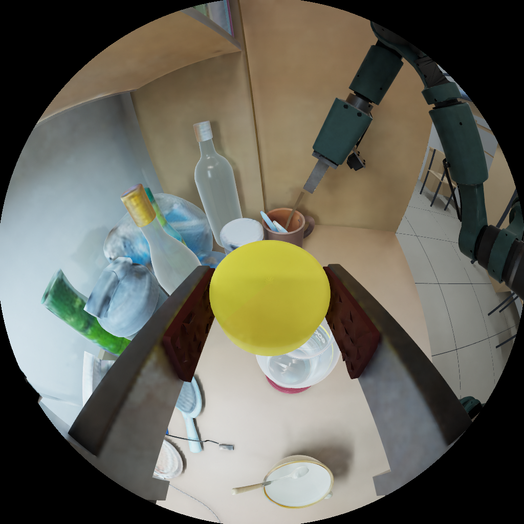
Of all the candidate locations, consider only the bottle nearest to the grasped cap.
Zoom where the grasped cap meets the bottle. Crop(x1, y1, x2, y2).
crop(150, 200, 410, 460)
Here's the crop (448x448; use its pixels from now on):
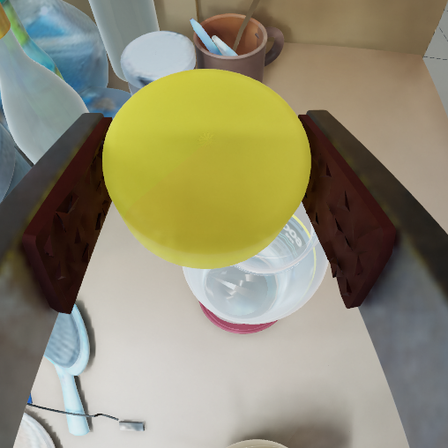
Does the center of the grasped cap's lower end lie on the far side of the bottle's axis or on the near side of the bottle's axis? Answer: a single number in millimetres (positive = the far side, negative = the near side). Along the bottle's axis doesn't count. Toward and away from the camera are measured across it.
-7
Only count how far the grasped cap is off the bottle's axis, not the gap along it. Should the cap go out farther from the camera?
Yes
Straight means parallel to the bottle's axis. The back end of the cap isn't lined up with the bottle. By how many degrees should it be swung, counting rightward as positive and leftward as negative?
-5°
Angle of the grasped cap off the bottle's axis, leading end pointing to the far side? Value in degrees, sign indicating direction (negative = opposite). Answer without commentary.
1
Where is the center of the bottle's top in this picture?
(272, 205)
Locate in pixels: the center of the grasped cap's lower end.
(205, 180)
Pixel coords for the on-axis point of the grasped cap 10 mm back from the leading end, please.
(206, 159)
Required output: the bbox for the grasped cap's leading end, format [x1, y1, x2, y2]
[117, 109, 292, 269]
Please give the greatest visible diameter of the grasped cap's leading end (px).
176
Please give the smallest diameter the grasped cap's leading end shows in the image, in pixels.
159
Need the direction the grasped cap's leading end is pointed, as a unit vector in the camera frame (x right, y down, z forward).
[0.01, 0.62, 0.79]
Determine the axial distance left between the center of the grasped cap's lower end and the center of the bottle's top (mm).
27
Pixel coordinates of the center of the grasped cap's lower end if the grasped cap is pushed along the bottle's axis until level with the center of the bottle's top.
(211, 219)
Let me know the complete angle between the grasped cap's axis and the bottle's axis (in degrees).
5
